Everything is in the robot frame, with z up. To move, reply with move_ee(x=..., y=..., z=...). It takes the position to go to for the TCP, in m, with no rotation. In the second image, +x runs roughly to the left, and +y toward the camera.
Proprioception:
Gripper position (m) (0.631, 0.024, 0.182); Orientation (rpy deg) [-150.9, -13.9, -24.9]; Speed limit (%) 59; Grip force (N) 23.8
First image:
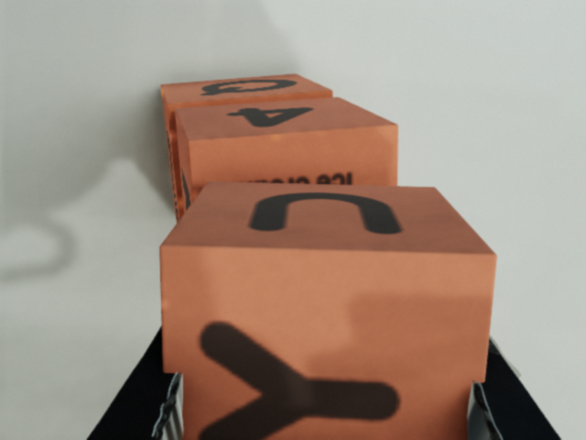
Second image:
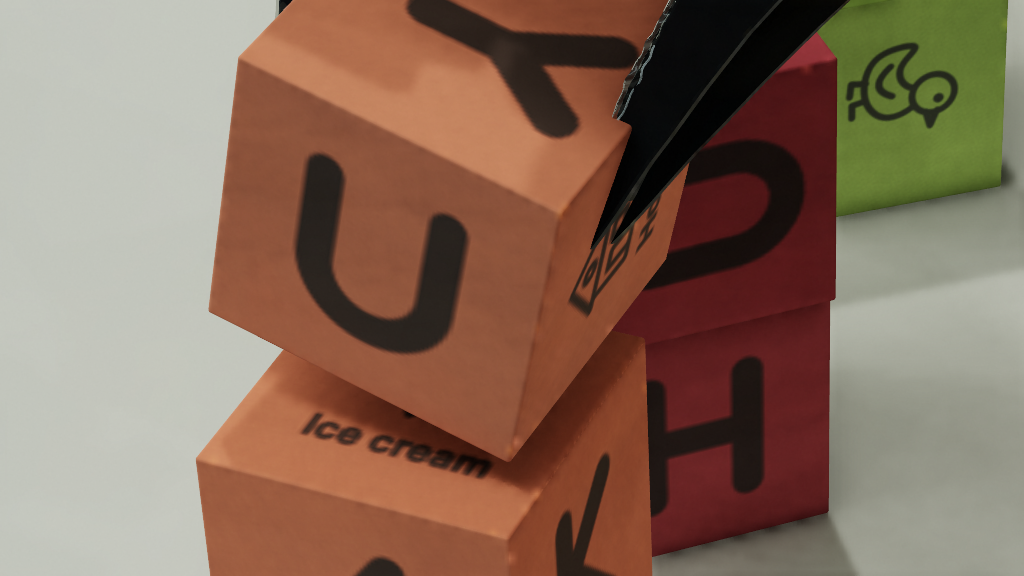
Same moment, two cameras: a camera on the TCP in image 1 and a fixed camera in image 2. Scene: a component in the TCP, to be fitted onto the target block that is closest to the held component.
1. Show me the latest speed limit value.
59%
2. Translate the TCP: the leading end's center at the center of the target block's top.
move_ee(x=0.634, y=0.033, z=0.168)
